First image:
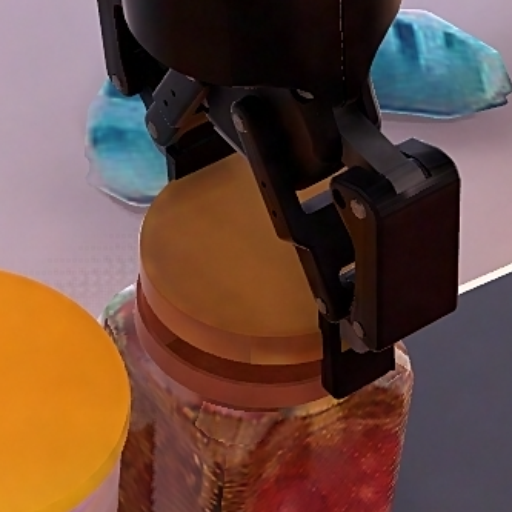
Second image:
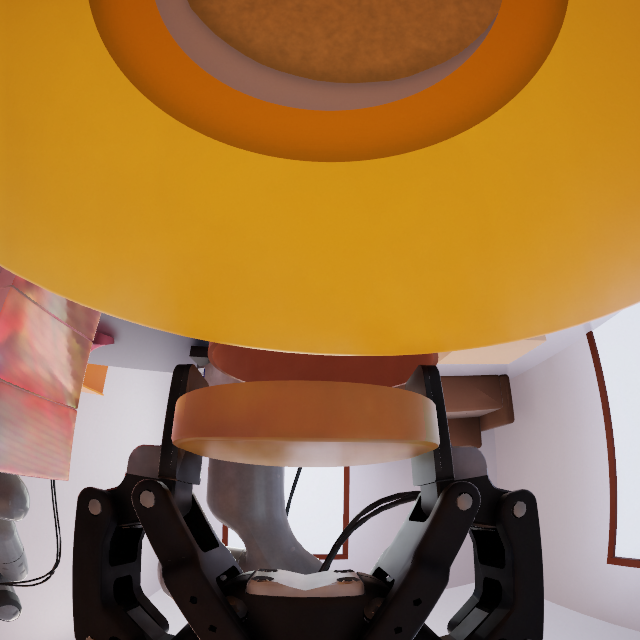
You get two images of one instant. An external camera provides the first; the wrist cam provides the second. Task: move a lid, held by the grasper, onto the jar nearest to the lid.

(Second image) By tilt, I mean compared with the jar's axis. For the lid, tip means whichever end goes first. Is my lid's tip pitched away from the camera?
Yes.
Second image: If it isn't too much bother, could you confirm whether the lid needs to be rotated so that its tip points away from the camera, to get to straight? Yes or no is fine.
No
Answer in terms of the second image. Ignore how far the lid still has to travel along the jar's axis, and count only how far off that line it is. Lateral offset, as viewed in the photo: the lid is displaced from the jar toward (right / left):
Left
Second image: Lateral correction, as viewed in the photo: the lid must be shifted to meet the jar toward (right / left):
Right
